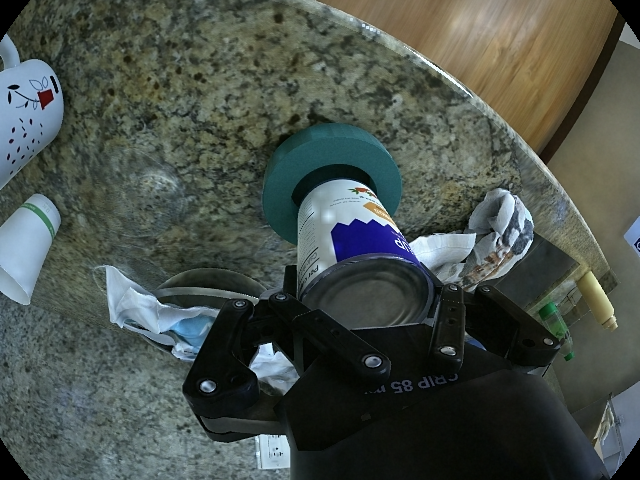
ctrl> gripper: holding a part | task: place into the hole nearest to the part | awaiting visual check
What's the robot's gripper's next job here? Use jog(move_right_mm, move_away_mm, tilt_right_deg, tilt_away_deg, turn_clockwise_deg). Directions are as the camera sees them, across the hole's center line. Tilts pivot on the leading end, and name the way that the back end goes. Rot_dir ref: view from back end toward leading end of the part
jog(-0.7, -10.8, -1, 15, 0)
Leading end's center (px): (340, 218)
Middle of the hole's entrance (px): (334, 202)
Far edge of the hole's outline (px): (343, 232)
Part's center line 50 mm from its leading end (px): (349, 249)
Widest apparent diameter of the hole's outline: 88 px
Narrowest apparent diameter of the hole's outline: 69 px
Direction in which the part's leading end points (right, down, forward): [-0.07, -0.52, 0.85]
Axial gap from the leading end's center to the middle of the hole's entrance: 9.7 mm
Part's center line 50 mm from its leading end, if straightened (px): (352, 262)
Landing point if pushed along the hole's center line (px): (338, 211)
